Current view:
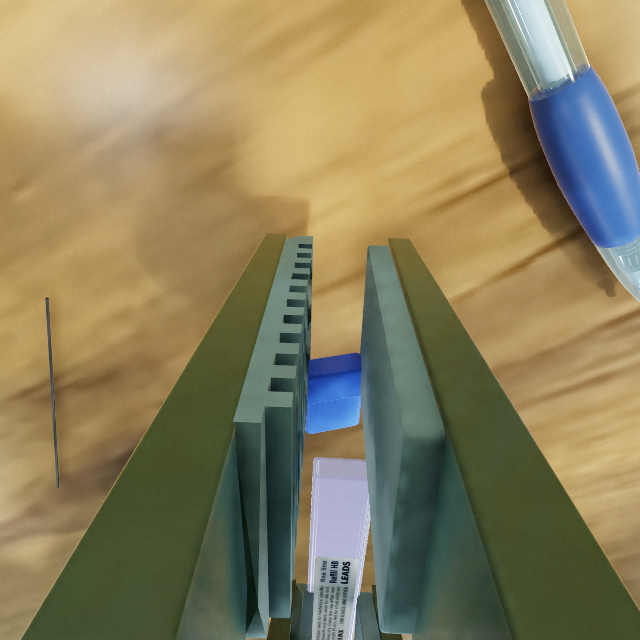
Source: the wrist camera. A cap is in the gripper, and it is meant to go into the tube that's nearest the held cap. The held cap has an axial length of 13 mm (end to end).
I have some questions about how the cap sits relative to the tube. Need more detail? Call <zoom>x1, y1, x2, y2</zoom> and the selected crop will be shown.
<zoom>270, 360, 440, 530</zoom>
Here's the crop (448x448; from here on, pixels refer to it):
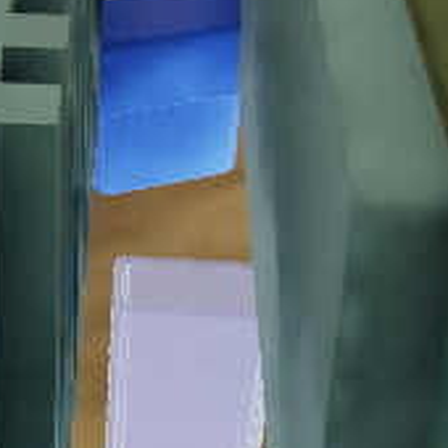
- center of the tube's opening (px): (196, 287)
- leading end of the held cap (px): (160, 167)
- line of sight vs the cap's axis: 46.4 deg
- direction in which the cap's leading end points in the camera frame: [-0.03, 0.84, 0.54]
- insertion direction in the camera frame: [-0.03, 0.84, 0.54]
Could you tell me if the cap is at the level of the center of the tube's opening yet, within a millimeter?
no
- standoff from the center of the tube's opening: 5.7 mm
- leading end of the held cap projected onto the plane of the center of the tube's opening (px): (156, 230)
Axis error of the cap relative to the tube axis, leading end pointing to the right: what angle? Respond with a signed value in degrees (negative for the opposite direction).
+0.6
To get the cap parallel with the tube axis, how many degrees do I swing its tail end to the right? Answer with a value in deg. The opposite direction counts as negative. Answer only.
+0.6
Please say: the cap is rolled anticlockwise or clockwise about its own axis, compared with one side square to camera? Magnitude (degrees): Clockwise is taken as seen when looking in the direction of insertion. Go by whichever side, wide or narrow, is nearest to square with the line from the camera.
19.3 deg anticlockwise
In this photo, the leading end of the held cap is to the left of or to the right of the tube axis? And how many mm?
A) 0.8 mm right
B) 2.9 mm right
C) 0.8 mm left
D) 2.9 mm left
D
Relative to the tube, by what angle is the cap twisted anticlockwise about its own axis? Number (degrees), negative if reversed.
+18.4
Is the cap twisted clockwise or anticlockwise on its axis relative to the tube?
anticlockwise
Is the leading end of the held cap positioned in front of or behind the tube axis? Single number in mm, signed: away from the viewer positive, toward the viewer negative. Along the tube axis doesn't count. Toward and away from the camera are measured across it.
+4.6
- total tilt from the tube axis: 0.8 deg
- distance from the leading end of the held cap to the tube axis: 5.4 mm
